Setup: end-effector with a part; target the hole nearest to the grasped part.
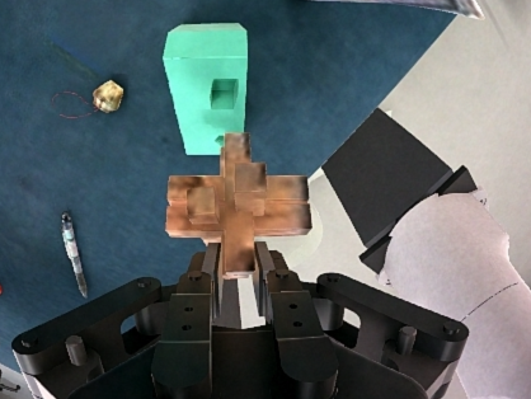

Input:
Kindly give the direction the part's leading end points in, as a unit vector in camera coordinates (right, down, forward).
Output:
[-0.02, -0.90, 0.44]
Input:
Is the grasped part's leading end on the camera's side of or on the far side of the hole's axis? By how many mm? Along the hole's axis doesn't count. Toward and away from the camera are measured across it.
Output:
10 mm to the far side
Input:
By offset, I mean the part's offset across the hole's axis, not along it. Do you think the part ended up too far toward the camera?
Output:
No
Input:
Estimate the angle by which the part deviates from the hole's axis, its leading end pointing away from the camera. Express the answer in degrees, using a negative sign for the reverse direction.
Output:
0
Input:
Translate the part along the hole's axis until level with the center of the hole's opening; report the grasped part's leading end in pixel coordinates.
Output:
(234, 104)
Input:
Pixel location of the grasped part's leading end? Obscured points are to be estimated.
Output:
(234, 145)
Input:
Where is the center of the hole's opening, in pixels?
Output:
(223, 95)
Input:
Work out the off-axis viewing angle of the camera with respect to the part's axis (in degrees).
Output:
59
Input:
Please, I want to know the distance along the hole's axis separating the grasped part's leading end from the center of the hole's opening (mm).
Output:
29
